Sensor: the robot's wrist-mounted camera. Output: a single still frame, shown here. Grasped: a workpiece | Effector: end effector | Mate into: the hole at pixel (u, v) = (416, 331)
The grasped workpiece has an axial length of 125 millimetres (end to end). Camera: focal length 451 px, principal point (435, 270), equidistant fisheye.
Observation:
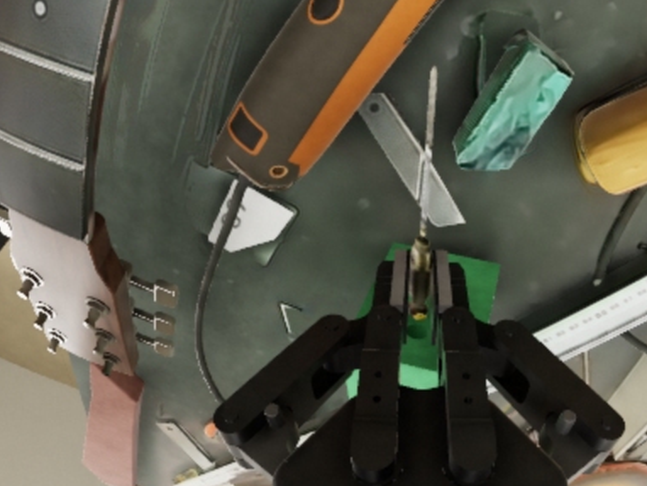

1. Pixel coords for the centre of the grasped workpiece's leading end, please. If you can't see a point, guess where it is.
(417, 315)
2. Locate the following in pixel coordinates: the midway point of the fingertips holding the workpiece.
(420, 276)
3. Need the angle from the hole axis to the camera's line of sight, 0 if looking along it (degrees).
39 deg
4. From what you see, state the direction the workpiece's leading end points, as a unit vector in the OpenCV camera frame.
[-0.06, 0.67, 0.74]
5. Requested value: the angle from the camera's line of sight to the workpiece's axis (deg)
37 deg
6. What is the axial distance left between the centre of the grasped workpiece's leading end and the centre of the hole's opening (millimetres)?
1.0 mm
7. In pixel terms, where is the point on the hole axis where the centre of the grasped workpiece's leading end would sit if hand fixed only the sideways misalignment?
(416, 330)
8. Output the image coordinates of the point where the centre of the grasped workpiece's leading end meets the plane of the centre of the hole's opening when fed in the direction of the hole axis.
(417, 316)
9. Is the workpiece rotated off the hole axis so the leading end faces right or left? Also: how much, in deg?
0 deg
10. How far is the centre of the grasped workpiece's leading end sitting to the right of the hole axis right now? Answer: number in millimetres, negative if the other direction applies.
0.1
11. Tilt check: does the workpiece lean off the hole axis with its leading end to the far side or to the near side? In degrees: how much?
Far side, 5 deg
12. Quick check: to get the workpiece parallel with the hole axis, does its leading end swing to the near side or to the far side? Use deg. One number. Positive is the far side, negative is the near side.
-5
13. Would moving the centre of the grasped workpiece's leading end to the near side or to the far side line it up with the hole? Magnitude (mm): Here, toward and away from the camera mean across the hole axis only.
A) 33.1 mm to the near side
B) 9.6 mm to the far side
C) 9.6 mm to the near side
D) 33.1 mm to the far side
C
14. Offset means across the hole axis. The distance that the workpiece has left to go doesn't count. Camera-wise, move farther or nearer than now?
Nearer
